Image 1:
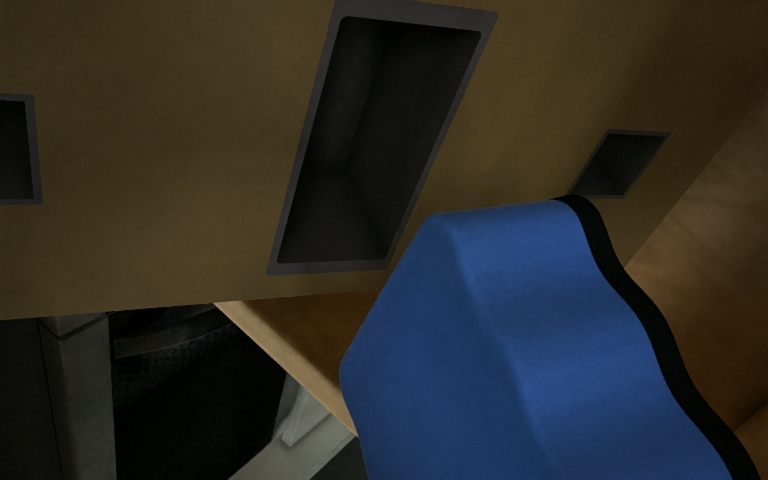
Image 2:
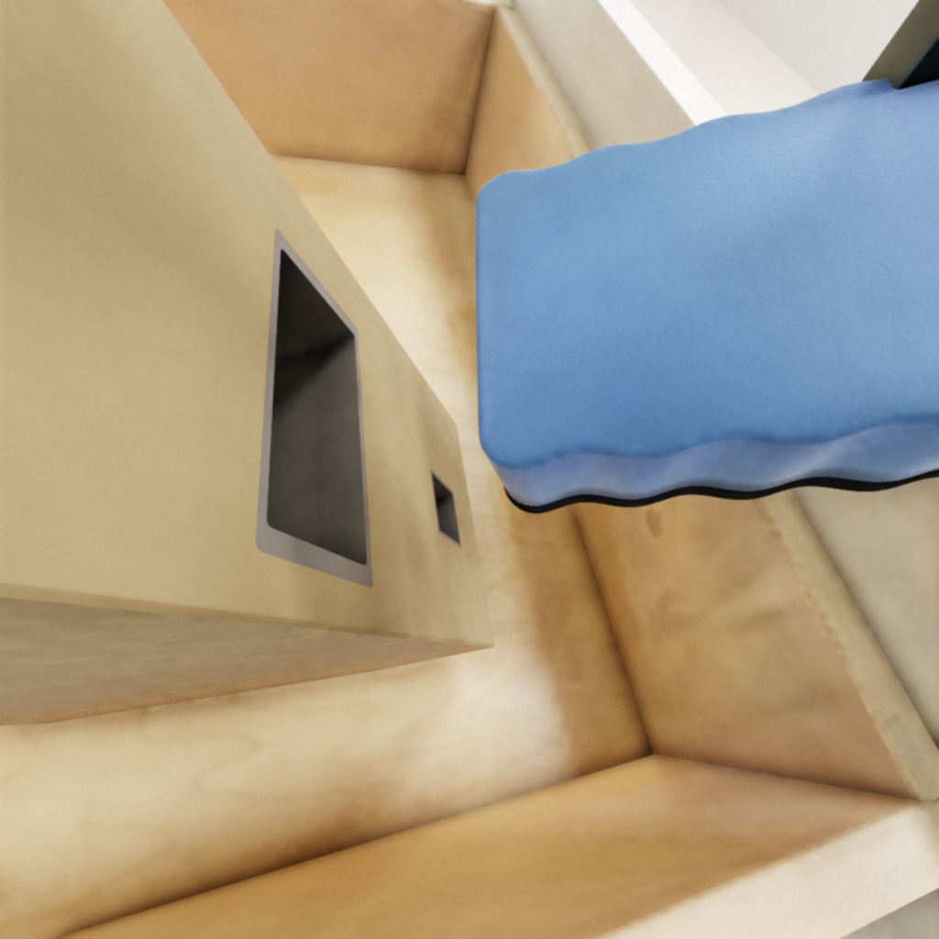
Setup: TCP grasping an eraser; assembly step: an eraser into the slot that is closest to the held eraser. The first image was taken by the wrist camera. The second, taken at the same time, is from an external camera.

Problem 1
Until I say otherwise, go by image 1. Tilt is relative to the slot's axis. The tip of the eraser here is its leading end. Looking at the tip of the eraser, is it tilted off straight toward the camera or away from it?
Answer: Toward
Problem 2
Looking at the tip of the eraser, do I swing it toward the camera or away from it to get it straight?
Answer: Away
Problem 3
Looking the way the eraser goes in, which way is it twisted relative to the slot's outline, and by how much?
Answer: Counterclockwise, 3.9°
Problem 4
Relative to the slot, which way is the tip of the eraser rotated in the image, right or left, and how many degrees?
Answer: Right, 3.8 degrees
